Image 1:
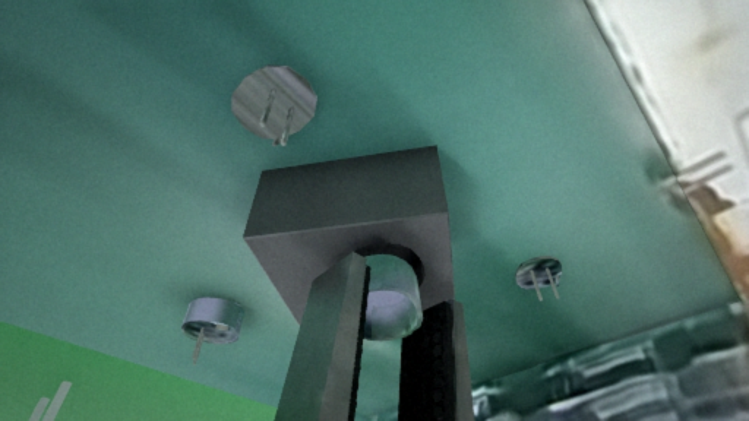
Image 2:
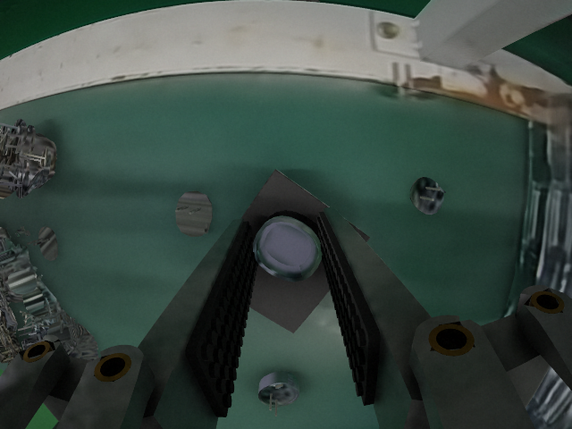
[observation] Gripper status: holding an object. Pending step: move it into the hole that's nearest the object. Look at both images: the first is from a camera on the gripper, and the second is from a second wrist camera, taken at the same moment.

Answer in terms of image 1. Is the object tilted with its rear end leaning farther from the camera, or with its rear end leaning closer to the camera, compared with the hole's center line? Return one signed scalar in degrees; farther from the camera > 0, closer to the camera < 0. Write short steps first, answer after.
If it were straight, the object would be seen about 56° from end-on
It's seen about 51° from end-on
Its rear end leans 56 - 51 = 5° closer to the camera, so its leading end points farther from the camera
Final answer: -5
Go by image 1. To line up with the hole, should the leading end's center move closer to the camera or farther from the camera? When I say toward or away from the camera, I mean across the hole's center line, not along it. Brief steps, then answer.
Image 1: leading end at (380, 281), hole at (385, 272)
Image 2: leading end at (288, 244), hole at (291, 241)
Let g be the gap along the axis, d the offset away from image 1's camera, and s the offset to the right in image 1
s ≈ -1.5 mm
In image 1 it looks 2.9 mm out along the axis: 0.82 g + 0.58 d = 2.9
In image 2 it looks -1.7 mm across the axis (right is positive): 0.64 d + 0.77 s = -1.7
Solving: g = 4.1 mm, d = -0.9 mm
Final answer: Farther
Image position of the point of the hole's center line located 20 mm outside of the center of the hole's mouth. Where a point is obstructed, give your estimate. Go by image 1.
(386, 329)
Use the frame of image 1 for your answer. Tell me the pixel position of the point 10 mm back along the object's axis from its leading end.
(382, 308)
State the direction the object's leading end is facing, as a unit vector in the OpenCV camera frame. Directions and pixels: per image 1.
[-0.04, -0.66, 0.75]
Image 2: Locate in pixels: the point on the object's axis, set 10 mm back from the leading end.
(287, 249)
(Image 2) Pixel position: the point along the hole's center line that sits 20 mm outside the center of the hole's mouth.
(293, 254)
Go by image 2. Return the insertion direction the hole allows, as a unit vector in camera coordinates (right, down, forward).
[-0.01, -0.15, 0.99]
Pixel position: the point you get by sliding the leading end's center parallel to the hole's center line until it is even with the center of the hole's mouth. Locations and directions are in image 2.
(288, 242)
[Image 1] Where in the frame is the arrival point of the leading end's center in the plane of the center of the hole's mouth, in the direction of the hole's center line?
(380, 270)
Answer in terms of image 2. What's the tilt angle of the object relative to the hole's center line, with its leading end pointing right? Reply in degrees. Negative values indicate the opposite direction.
2
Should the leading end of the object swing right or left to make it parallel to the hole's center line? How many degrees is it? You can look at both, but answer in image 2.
Left, 2°
